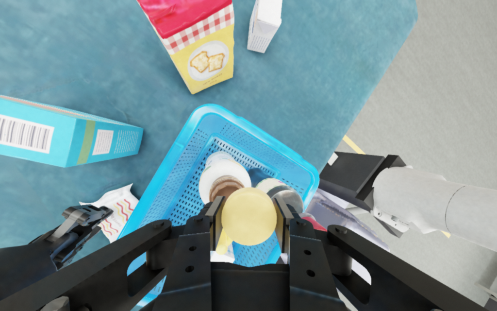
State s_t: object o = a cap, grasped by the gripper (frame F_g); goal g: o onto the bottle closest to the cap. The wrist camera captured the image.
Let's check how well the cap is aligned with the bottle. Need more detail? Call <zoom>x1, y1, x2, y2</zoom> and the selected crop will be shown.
<zoom>200, 160, 300, 260</zoom>
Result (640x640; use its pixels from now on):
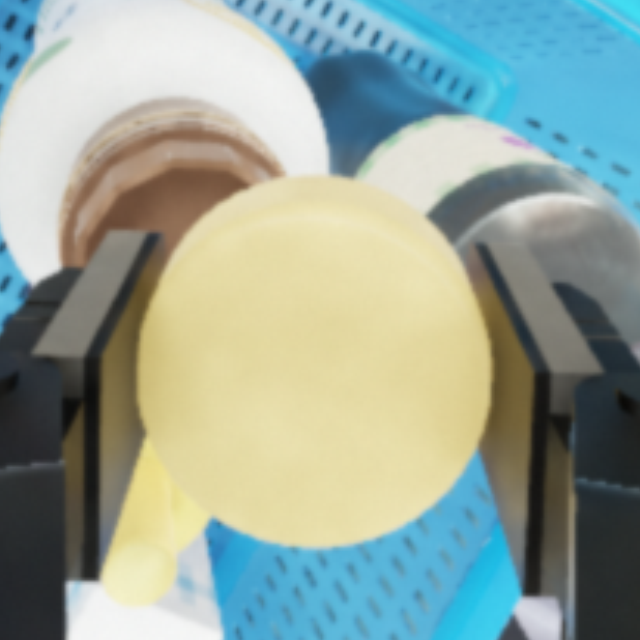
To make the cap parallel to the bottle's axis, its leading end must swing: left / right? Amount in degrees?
Left, 12°
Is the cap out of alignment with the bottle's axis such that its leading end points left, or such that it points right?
Right
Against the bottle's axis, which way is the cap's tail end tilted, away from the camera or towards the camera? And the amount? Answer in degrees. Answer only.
Towards, 5°
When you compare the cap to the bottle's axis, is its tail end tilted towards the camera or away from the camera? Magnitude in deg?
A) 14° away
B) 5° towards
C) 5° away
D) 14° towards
B
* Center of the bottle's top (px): (189, 269)
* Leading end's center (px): (314, 328)
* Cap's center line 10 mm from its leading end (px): (313, 367)
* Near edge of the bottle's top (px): (150, 165)
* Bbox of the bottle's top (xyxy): [71, 157, 302, 379]
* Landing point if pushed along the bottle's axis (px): (275, 248)
